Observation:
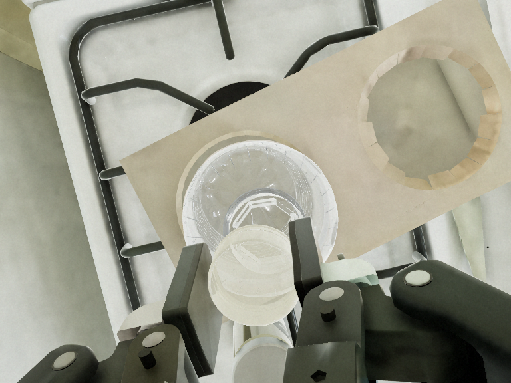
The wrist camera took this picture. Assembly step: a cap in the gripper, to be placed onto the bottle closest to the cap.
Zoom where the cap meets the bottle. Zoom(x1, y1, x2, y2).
zoom(180, 150, 370, 340)
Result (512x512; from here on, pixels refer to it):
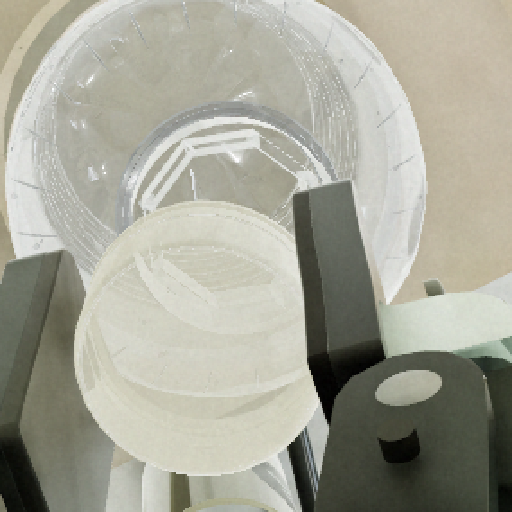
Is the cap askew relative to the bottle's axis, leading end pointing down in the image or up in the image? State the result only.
up
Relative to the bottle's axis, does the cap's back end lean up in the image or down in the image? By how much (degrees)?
down, 9°
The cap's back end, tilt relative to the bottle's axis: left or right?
left
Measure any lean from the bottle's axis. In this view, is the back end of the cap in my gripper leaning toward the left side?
Yes
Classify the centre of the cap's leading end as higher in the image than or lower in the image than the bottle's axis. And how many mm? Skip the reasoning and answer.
lower, 9.6 mm
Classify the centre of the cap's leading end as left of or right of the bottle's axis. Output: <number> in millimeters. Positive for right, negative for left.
-3.6
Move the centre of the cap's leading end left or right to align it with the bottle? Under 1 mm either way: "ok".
right
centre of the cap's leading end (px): (206, 317)
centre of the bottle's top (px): (236, 228)
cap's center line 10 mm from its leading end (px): (201, 351)
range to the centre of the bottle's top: 15.8 cm
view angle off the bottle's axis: 9°
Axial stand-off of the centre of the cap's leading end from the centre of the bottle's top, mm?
Can't tell exactly when looking along the axis: probably 1 to 18 mm. A look from the side would help.
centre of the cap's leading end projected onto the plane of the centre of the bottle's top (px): (205, 310)
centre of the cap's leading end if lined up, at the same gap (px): (238, 233)
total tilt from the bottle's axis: 11°
